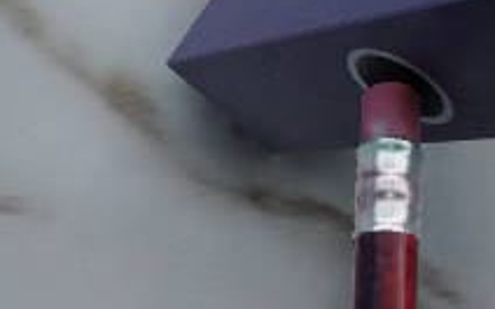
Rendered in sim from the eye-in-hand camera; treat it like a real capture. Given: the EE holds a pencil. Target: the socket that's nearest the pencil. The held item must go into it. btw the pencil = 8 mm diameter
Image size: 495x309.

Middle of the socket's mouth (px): (399, 87)
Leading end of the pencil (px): (392, 92)
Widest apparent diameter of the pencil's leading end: 59 px
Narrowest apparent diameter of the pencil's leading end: 26 px
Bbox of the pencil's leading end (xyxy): [362, 79, 421, 104]
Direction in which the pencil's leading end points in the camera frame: [0.03, -0.91, 0.42]
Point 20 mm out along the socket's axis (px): (319, 218)
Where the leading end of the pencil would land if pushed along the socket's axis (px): (400, 79)
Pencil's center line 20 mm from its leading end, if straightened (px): (310, 226)
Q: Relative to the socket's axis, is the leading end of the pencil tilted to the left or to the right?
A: Left
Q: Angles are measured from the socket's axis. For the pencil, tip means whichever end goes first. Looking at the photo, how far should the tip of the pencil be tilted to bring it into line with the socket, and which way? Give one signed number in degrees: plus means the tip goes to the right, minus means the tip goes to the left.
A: 26°
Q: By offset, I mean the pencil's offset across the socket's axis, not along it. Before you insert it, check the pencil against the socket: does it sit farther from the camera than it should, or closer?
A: Closer
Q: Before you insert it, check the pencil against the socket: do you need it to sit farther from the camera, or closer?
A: Farther
